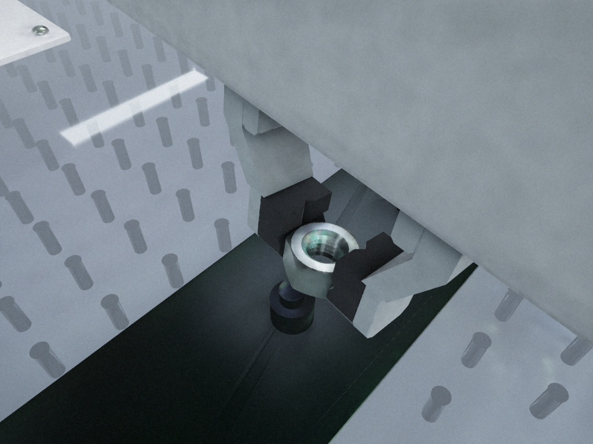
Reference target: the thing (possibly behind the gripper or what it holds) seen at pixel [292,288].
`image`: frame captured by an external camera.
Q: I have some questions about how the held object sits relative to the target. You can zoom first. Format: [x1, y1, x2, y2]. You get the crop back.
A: [240, 200, 380, 340]
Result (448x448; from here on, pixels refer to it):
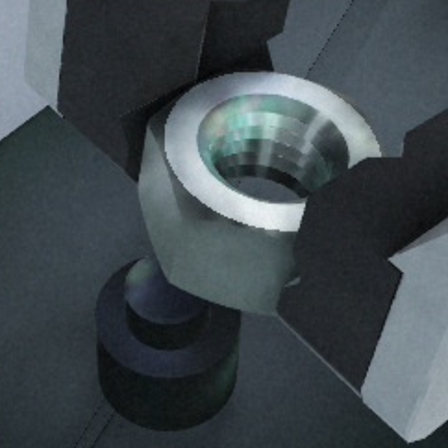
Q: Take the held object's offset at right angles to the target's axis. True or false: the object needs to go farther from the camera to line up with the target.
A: True
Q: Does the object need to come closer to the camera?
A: No.
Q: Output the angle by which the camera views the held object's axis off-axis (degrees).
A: 42°
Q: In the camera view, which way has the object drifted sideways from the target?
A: To the right
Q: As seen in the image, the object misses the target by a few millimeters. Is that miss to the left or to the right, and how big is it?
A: To the right, 7.6 mm
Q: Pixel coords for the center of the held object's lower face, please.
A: (253, 227)
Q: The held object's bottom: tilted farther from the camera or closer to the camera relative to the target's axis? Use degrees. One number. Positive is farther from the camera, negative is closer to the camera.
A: -5
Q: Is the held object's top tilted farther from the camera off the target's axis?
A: Yes
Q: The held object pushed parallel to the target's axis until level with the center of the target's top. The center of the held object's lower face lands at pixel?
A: (247, 310)
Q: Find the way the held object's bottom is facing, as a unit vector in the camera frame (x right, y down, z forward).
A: [-0.12, 0.73, 0.67]
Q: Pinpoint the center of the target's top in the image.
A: (168, 284)
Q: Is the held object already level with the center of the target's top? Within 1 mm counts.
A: No
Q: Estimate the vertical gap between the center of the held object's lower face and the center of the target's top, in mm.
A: 13.0 mm
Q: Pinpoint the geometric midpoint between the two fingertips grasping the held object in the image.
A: (262, 230)
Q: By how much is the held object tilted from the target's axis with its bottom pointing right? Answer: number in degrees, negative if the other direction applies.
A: -6
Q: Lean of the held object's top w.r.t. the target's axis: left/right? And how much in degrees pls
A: Right, 6°
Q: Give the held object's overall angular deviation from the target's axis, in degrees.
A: 8°
